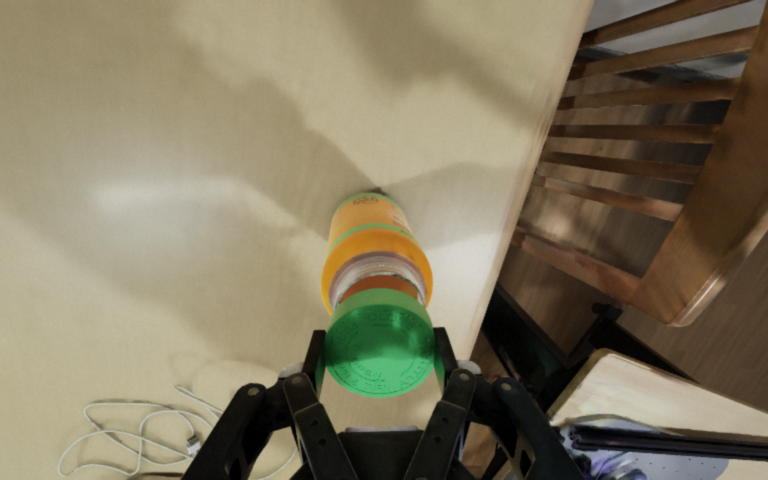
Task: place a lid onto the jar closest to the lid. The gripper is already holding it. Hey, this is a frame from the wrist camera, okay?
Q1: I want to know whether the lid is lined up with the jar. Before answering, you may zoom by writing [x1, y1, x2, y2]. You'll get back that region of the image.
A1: [280, 240, 460, 420]
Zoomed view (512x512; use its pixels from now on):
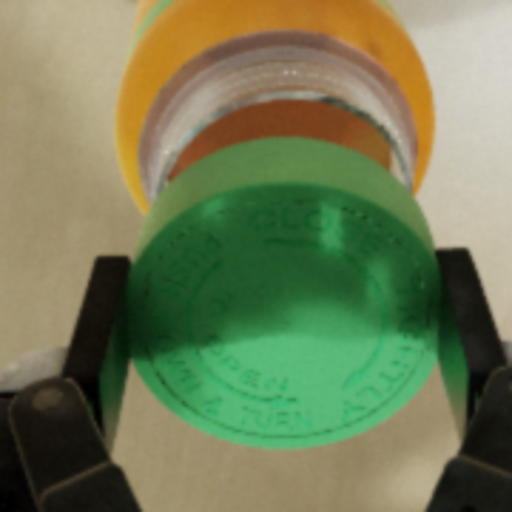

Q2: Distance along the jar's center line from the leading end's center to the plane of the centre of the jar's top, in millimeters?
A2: 7.2 mm

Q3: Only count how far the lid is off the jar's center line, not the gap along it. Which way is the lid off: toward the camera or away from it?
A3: Away from the camera, 11.7 mm.

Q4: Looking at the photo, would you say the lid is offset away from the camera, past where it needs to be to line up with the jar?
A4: Yes

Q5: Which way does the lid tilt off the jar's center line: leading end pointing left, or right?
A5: Right

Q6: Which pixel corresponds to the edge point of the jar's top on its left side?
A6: (154, 228)

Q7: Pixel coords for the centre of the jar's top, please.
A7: (285, 208)

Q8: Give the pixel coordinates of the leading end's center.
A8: (285, 270)

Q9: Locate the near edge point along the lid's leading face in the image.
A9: (266, 137)

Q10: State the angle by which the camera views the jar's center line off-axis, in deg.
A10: 33.7°

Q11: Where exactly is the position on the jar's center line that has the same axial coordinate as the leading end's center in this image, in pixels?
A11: (288, 226)

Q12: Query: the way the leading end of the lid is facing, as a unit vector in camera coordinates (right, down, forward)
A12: [-0.02, -0.34, 0.94]

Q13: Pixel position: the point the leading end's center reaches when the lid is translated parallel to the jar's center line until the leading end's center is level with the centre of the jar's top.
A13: (282, 251)
